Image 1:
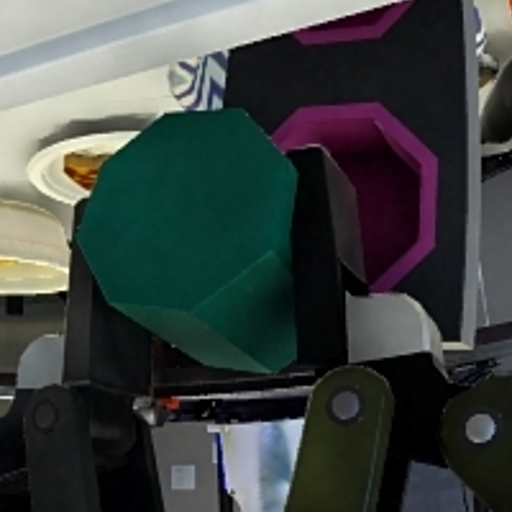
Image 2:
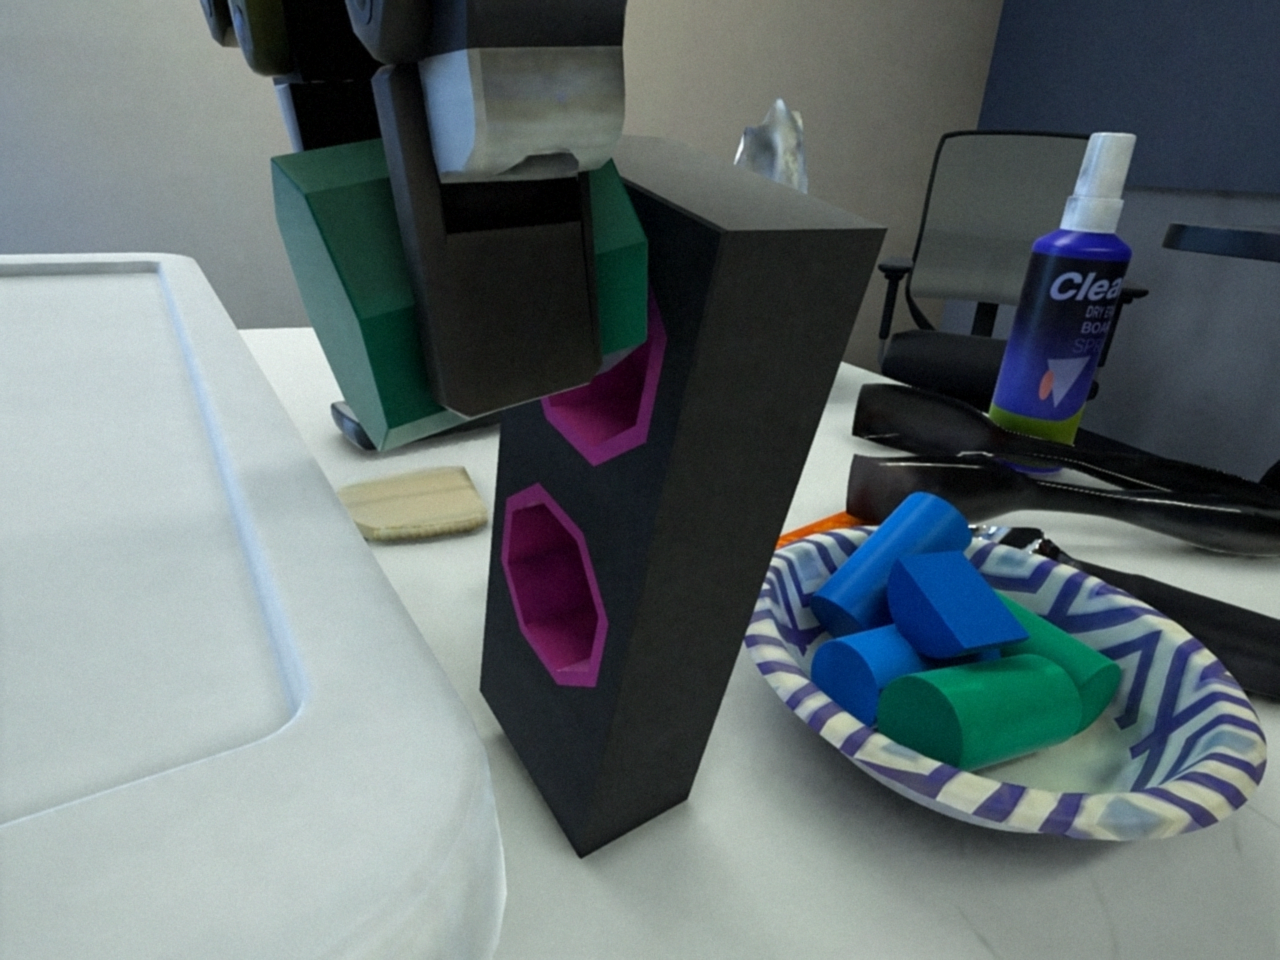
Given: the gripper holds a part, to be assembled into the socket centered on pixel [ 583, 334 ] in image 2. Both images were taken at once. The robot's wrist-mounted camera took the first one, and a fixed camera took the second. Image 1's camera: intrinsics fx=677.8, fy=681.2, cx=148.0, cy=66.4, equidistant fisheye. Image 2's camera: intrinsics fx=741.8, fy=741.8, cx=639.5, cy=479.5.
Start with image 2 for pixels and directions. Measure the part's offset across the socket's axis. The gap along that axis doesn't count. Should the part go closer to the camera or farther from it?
Farther

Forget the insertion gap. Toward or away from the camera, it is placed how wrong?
Too much toward the camera

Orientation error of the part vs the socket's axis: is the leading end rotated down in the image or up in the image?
up

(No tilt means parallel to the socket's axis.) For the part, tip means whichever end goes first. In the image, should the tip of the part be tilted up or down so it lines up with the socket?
down

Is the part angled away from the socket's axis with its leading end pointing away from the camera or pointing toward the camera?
toward
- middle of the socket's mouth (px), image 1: (331, 203)
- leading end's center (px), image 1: (258, 286)
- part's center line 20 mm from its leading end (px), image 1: (222, 249)
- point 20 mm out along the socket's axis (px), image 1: (304, 179)
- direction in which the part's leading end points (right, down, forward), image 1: [0.47, 0.60, 0.65]
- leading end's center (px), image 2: (581, 247)
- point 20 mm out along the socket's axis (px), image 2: (486, 344)
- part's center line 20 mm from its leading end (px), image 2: (464, 279)
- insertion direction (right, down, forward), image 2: [0.81, -0.20, 0.55]
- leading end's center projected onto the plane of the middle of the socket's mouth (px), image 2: (634, 246)
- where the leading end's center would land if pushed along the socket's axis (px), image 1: (275, 292)

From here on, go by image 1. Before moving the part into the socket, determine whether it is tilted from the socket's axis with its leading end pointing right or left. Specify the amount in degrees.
2 degrees left

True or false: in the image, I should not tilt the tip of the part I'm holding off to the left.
True
